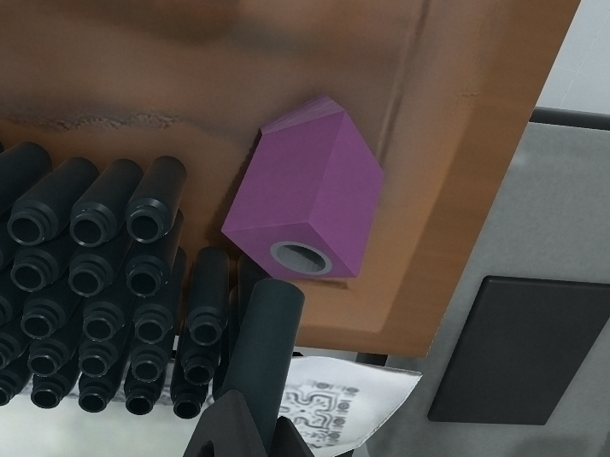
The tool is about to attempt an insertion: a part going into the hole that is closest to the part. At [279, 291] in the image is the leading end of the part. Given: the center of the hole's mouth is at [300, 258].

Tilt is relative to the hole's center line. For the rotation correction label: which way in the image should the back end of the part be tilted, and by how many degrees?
Left, 3°
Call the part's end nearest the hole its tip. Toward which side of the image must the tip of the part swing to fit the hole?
Right
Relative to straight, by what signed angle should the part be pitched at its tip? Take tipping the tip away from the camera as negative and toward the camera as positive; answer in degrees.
+8°
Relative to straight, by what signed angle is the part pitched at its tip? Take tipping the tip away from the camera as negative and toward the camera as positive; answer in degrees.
-8°
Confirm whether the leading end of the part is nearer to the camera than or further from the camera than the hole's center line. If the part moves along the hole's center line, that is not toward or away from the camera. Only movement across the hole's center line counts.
nearer
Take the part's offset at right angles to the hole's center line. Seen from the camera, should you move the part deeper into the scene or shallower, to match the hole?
Deeper
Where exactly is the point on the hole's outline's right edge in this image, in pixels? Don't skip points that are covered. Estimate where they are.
[325, 267]
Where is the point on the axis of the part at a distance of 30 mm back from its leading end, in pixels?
[257, 371]
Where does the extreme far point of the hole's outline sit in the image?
[296, 269]
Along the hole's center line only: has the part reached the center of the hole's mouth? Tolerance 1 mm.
no
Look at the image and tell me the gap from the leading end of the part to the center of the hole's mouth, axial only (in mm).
17 mm
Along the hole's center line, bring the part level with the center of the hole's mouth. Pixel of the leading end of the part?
[293, 252]
